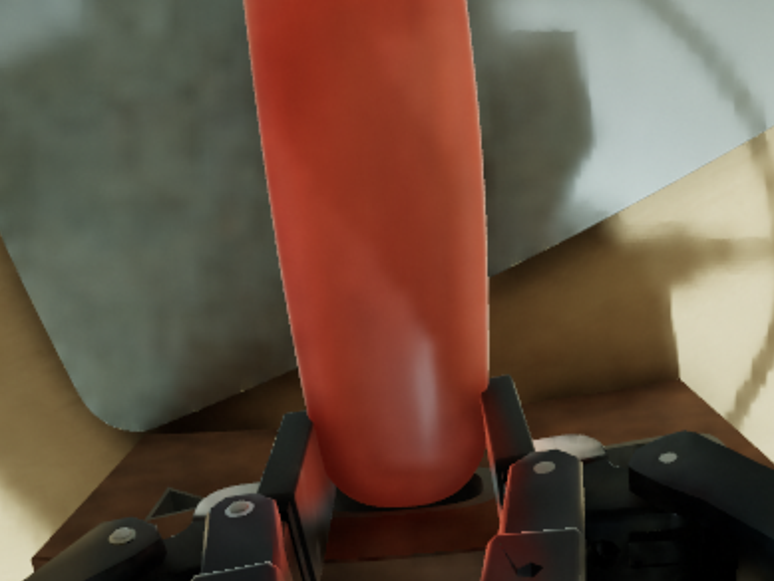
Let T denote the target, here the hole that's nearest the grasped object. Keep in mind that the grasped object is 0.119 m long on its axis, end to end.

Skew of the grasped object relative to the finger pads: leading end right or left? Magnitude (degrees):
left, 5 degrees

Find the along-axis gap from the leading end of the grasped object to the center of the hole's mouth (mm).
2.3 mm

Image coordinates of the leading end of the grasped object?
(406, 499)

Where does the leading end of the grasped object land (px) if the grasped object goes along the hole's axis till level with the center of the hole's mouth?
(407, 508)

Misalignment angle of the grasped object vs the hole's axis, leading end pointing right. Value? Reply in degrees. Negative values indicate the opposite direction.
-1

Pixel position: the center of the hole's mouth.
(405, 491)

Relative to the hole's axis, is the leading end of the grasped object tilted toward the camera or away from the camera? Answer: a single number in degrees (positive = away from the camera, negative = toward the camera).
+3

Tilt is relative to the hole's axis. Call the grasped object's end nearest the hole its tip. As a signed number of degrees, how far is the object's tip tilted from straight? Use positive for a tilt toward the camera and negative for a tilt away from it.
-3°

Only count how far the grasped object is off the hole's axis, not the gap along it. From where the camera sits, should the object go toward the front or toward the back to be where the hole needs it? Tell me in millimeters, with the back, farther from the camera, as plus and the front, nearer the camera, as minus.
+8.5 mm

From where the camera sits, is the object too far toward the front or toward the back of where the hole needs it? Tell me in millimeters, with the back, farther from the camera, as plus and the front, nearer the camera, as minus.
-8.5 mm

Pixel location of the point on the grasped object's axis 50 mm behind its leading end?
(387, 278)
